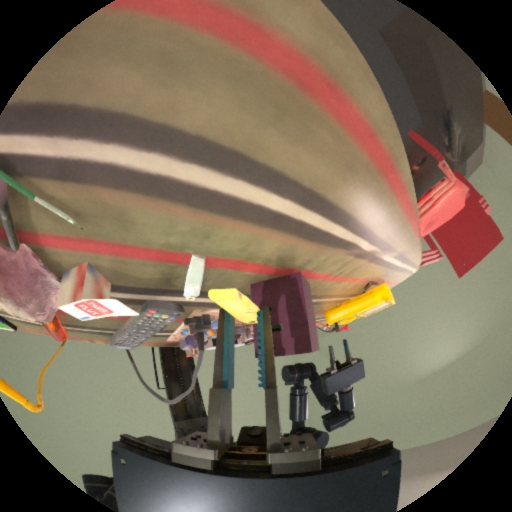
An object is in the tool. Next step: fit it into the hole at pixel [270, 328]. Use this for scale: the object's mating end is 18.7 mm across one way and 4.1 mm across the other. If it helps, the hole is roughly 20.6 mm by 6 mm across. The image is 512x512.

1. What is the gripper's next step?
Swing the object's rear end 5 degrees down in the image and 17 degrees away from the camera, pivoting on its leading end. Shift the object 0.004 m down in the image and 0.007 m toward the camera. Then slide it straight in.
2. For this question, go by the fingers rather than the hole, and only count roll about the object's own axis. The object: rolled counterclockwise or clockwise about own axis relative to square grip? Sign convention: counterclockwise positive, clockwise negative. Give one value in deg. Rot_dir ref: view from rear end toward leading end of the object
1
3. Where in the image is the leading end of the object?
(255, 321)
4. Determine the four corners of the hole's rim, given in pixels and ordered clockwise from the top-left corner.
(260, 327), (280, 324), (281, 330), (260, 333)
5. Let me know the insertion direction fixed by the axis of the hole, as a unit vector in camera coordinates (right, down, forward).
[0.44, 0.39, 0.81]
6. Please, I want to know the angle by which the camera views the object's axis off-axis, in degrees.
12 degrees
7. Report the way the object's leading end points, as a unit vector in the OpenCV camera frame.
[0.15, 0.44, 0.88]
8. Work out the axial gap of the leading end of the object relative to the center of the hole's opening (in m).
0.020 m
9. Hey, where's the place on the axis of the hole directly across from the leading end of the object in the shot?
(261, 327)
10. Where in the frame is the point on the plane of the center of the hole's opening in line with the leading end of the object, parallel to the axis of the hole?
(264, 323)
